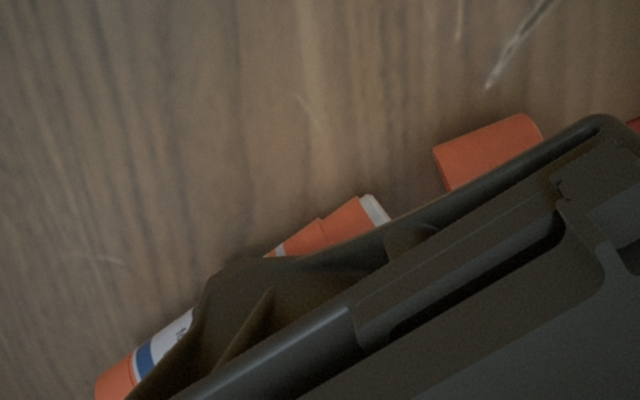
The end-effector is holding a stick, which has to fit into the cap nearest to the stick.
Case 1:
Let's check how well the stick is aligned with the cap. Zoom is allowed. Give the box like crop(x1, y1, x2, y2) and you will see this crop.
crop(320, 120, 480, 280)
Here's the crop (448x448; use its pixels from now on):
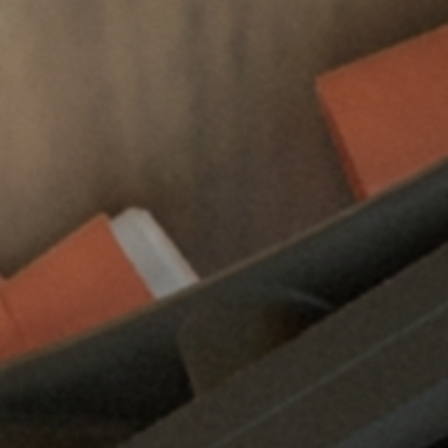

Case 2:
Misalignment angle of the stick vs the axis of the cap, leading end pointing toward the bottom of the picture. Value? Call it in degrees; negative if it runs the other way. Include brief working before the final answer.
Leading end at (200, 287)
10 mm back along its center line: (117, 346)
If it were straight, that would be at (106, 324)
The difference has a component of 24.6 px toward the bottom of the picture
At about 10.15 px/mm, that's 24.6 / 10.15 = 2.4 mm
Its back end leans asin(2.4 / 10) = 14° that way, so its leading end points toward the top of the picture
Answer: -14
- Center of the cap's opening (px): (363, 201)
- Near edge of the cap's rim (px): (368, 198)
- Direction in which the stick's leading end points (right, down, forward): [0.81, -0.58, -0.11]
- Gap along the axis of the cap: 17.8 mm
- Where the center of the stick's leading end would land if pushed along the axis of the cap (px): (372, 220)
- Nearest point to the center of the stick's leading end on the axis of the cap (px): (193, 268)
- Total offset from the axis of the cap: 2.6 mm
